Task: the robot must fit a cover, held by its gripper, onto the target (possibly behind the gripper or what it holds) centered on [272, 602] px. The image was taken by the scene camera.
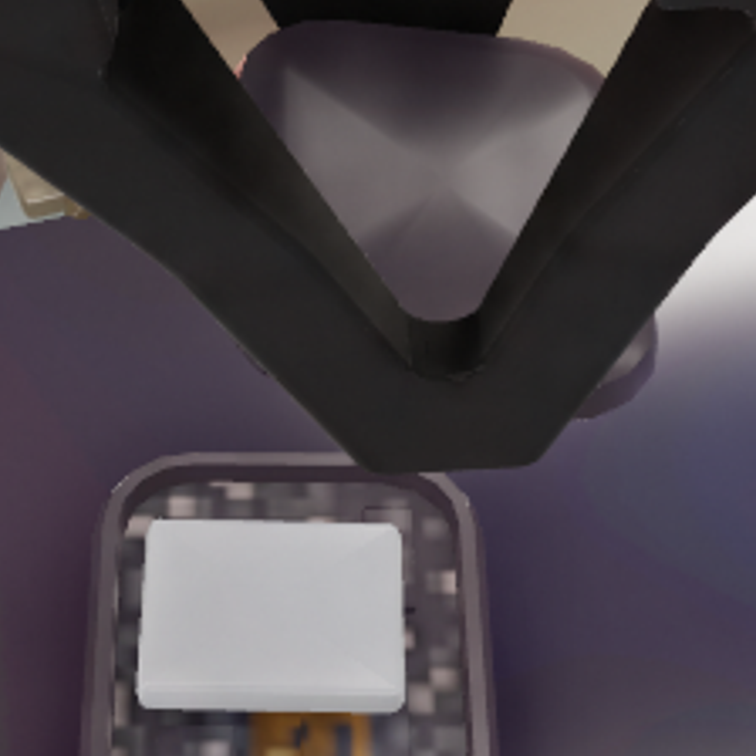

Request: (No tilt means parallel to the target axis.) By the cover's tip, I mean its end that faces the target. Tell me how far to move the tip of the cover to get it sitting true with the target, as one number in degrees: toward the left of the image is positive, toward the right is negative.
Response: -6°
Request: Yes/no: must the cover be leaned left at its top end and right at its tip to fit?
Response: yes
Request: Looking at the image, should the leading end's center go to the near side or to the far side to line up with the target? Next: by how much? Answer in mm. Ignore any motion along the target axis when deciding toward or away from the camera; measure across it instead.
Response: 16 mm to the near side
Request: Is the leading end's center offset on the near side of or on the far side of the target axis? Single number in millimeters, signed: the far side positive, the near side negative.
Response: 16
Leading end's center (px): (433, 222)
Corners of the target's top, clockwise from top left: (146, 512), (403, 517), (406, 698), (134, 693)
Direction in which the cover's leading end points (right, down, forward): [-0.13, 0.59, 0.80]
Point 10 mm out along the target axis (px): (274, 537)
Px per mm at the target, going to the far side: 8.9
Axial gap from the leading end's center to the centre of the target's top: 34 mm
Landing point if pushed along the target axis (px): (409, 472)
